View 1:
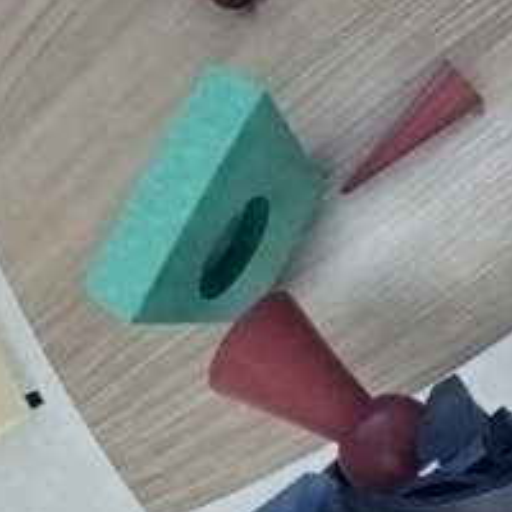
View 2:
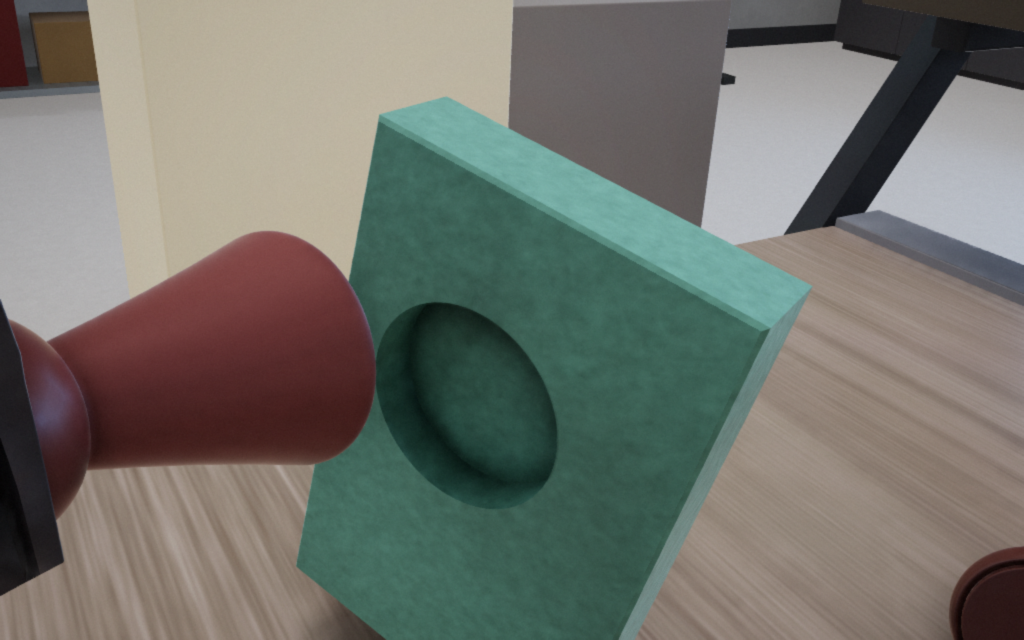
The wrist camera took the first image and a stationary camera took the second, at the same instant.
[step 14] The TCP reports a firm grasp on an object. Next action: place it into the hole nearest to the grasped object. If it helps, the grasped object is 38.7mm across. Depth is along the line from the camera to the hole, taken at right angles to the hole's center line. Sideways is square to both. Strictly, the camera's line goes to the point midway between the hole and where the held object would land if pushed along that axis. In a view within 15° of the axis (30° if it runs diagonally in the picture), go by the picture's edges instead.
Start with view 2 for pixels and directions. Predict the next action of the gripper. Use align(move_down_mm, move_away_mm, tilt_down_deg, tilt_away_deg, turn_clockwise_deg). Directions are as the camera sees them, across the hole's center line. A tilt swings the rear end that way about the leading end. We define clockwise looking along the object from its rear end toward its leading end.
align(23.7, -4.5, 7, 5, 0)
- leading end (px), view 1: (247, 339)
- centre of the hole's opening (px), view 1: (236, 248)
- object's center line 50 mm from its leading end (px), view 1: (381, 435)
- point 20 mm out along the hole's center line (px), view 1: (286, 278)
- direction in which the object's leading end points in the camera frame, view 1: [-0.77, -0.48, 0.42]
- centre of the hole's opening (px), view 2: (461, 408)
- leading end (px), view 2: (293, 346)
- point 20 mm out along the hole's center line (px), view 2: (387, 459)
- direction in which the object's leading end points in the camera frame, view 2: [0.55, -0.21, 0.81]
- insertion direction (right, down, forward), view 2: [0.55, -0.34, 0.76]
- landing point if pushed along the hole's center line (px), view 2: (379, 303)
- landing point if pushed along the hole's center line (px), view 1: (192, 303)
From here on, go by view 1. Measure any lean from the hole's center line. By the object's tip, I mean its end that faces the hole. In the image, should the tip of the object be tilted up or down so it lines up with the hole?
down
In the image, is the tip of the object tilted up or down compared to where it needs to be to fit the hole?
up
